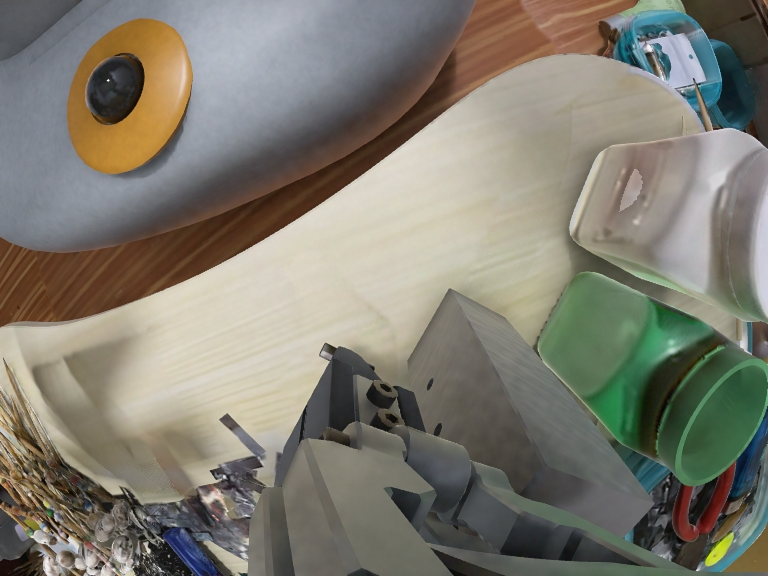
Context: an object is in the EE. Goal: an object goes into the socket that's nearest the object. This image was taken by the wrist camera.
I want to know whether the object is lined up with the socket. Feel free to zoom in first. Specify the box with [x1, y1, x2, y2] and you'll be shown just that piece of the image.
[250, 270, 480, 500]
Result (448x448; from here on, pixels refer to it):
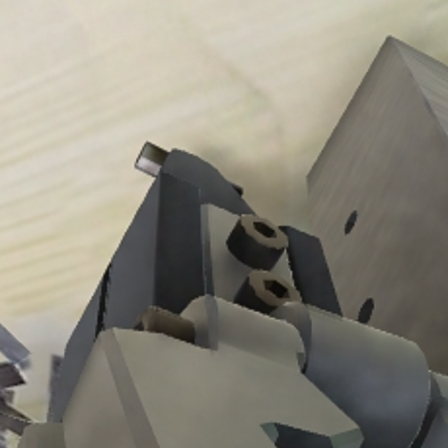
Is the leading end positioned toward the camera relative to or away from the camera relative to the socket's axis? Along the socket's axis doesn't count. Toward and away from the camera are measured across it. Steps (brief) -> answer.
Leading end at [236, 201], socket at [365, 313]
Gap along the axis ≈ 25.3 mm
Pushed straight in, it lands at [378, 267]
Its miss has a component of 7.5 px away from the camera
Scale that way ≈ 2.12 px/mm
Offset = 7.5 / 2.12 = 3.5 mm
Final answer: away
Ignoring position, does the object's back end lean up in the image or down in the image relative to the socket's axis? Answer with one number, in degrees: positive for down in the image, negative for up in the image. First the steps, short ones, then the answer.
Leading end at [236, 201]
10 mm back along its center line: [178, 173]
If it were straight, that would be at [178, 172]
The difference has a component of 0.5 px down in the image
At about 6.54 px/mm, that's 0.5 / 6.54 = 0.1 mm
Its back end leans asin(0.1 / 10) = 1° that way, so its leading end points up in the image
Final answer: 1
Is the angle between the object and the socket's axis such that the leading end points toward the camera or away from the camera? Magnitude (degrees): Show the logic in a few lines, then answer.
If it were straight, the object would be seen about 82° from end-on
It's seen about 78° from end-on
Its back end leans 82 - 78 = 4° toward the camera, so its leading end points away from the camera
Final answer: away, 4°
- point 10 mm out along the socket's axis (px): [308, 288]
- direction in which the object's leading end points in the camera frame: [0.88, 0.46, 0.14]
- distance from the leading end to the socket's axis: 8.3 mm
